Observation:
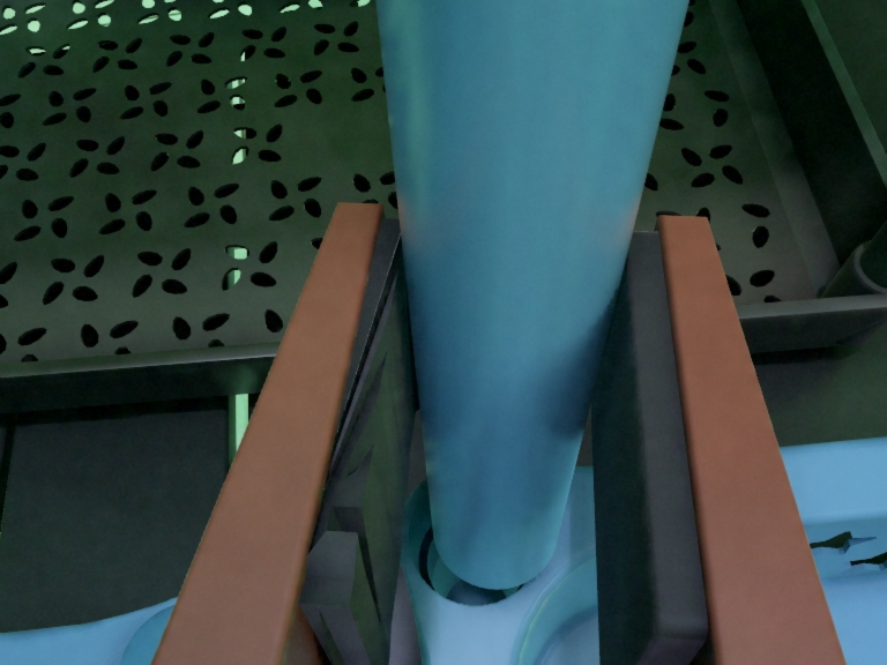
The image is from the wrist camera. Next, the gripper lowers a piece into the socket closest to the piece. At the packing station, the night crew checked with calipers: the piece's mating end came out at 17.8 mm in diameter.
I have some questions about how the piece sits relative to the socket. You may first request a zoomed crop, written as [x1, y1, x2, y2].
[300, 210, 740, 650]
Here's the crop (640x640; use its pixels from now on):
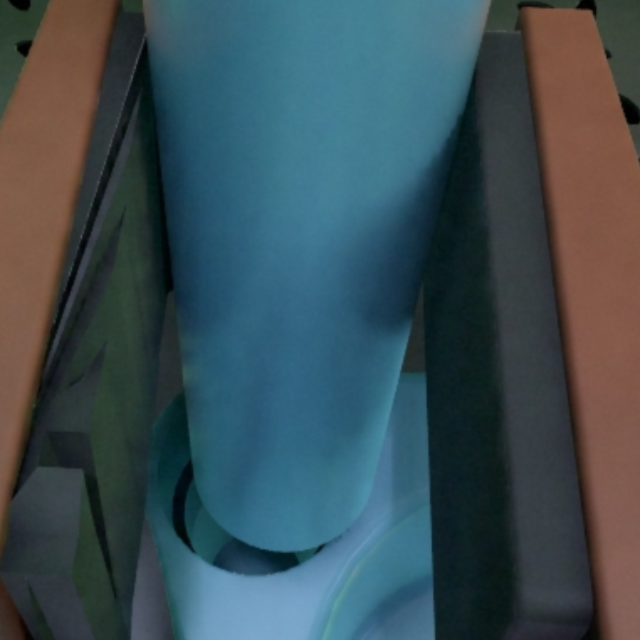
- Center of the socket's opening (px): (254, 473)
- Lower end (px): (282, 469)
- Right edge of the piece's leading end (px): (372, 469)
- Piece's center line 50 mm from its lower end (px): (305, 116)
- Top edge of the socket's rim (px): (252, 380)
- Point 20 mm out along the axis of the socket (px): (253, 415)
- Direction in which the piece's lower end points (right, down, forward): [0.02, 0.65, 0.76]

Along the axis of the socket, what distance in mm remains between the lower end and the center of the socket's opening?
Can't tell exactly when looking along the axis: about 0 to 5 mm. A look from the side would settle it.
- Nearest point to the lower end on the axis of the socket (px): (254, 466)
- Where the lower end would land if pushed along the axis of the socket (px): (282, 476)
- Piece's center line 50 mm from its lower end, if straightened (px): (298, 259)

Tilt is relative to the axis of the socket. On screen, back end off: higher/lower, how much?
Higher, 12°

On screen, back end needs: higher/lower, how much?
Lower, 12°

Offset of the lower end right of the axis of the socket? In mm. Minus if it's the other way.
3
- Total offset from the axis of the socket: 3 mm
